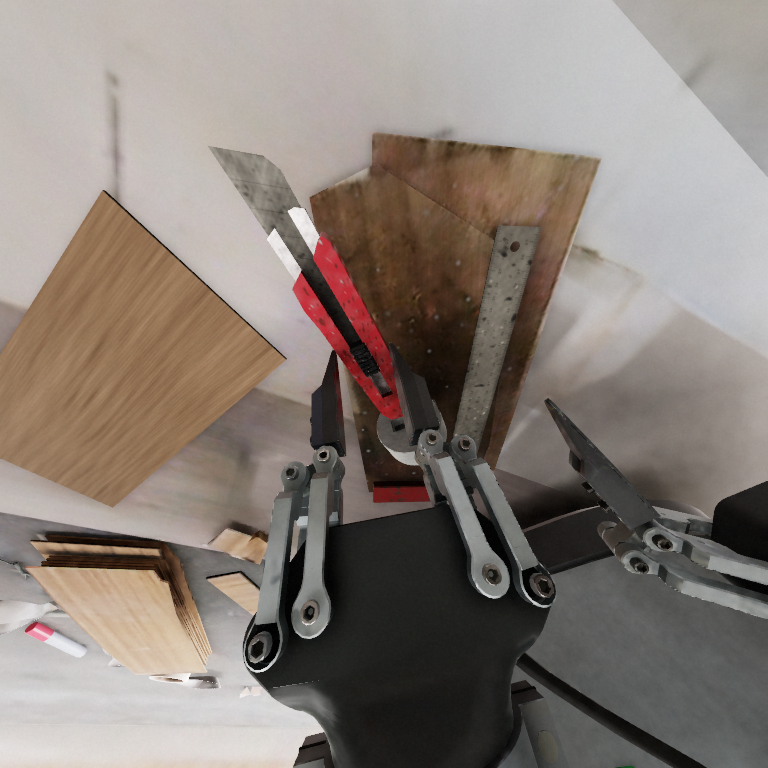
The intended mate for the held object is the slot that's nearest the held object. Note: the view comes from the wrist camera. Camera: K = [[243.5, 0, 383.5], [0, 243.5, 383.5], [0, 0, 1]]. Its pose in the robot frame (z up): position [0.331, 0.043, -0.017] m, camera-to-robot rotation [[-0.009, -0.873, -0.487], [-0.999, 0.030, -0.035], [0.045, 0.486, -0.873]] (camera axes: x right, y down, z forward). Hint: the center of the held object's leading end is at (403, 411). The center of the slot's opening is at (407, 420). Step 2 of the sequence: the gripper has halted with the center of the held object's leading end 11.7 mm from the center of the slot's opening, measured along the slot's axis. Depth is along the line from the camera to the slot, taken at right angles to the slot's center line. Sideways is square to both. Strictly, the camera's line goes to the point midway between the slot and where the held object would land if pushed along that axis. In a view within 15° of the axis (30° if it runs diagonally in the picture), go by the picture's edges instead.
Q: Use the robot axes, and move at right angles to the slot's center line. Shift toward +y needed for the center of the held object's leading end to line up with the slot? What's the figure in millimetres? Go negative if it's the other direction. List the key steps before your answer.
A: Move to the right ≈ -0.9 mm, along [0.45, -0.87, -0.21]
Move away from the viewer ≈ -1.7 mm, along [0.22, 0.33, -0.92]
y: -0.9 × -0.87 + -1.7 × 0.33 = 0.2 mm
Answer: +0.2
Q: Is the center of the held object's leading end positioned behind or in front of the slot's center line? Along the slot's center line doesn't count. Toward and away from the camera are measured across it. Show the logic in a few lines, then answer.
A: Leading end at (403, 411), slot at (407, 420)
Gap along the axis ≈ 11.7 mm
Pushed straight in, it lands at (407, 418)
Its miss has a component of 1.7 px away from the viewer
Scale that way ≈ 1.03 px/mm
Offset = 1.7 / 1.03 = 1.7 mm
Answer: behind
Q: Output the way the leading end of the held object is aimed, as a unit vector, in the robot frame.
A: [-0.89, -0.39, -0.25]
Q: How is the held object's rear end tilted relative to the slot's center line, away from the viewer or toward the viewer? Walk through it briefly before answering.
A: If it were straight, the held object would be seen about 35° from end-on
It's seen about 40° from end-on
Its rear end leans 40 - 35 = 5° away from the viewer, so its leading end points toward the viewer
Answer: away
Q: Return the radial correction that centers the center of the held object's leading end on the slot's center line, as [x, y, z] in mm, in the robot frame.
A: [-0.8, 0.2, 1.7]
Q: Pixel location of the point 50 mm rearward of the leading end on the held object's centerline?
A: (377, 368)
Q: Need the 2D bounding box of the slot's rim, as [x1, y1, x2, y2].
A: [390, 409, 425, 432]
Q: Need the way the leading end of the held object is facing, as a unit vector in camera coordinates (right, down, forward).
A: [0.39, 0.64, 0.67]
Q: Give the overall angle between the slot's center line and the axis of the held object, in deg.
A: 5°
